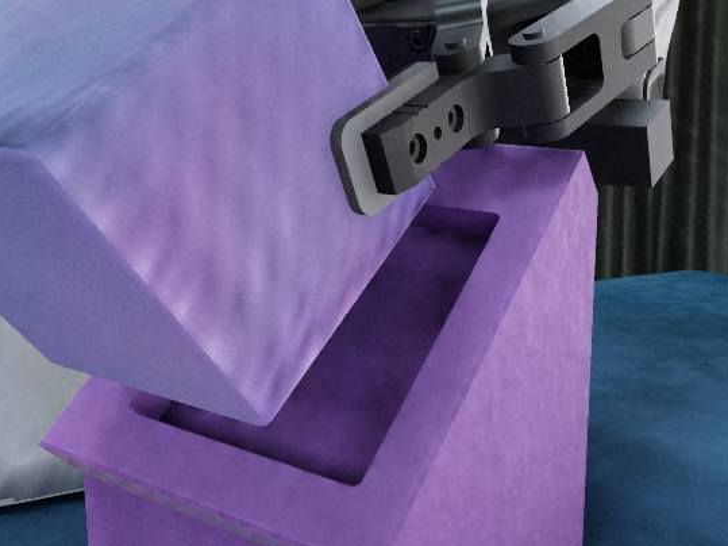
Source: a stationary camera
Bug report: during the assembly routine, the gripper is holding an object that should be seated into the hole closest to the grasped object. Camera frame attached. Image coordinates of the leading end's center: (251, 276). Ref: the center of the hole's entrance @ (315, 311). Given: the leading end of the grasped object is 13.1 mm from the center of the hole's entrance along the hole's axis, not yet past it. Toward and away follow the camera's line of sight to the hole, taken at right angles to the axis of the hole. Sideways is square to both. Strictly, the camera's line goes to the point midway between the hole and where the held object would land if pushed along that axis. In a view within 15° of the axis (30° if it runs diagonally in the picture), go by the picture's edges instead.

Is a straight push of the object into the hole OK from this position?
No. Tilt the object's rear end 4° left and 4° to the near side, pivoting on its leading end. Move the object 0.0062 m right and 0.0097 m to the near side. Then push it straight in.

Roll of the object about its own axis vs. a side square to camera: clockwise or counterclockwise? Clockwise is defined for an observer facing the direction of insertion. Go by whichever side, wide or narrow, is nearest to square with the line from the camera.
Counterclockwise
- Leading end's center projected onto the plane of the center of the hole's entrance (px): (278, 307)
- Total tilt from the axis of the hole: 6°
